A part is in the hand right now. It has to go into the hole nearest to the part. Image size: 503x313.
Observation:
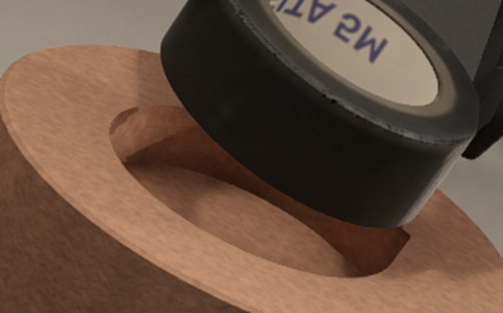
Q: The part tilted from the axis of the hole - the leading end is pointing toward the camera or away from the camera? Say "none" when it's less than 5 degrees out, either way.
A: none
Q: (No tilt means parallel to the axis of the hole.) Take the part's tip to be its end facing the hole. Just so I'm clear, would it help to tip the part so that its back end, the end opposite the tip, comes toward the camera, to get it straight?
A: No
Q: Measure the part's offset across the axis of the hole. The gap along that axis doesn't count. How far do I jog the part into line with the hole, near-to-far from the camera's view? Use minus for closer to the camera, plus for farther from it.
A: -2.8 mm
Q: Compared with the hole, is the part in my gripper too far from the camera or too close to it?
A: It's too far from the camera.
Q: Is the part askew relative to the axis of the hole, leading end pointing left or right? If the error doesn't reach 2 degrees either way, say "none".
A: left
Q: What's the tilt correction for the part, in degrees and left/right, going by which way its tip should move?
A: 9° right
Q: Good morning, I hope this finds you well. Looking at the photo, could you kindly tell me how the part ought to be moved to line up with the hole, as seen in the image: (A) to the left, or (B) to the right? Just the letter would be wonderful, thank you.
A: A
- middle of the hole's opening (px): (264, 191)
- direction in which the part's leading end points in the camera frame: [-0.53, 0.74, 0.42]
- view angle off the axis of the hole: 69 degrees
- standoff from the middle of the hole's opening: 11.7 mm
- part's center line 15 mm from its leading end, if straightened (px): (341, 45)
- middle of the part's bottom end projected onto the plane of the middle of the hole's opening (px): (271, 188)
